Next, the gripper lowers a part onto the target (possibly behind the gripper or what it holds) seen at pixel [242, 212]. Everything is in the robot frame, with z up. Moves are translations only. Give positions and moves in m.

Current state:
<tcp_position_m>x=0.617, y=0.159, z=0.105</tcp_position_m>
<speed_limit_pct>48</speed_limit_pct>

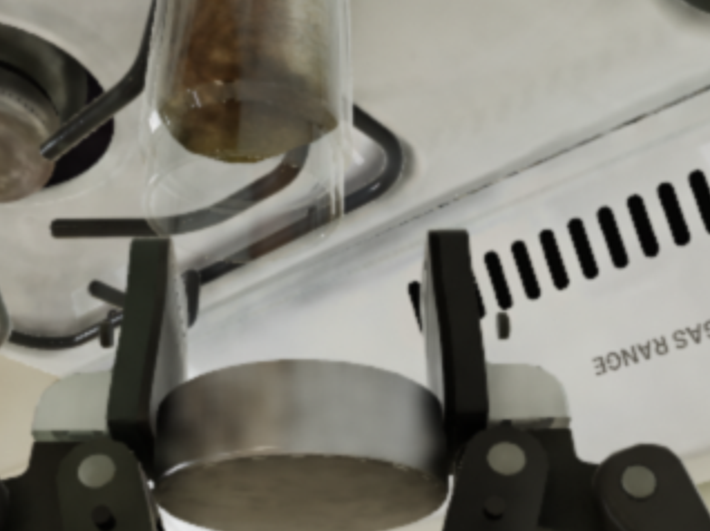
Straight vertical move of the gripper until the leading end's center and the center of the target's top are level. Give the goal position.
x=0.617, y=0.159, z=0.058
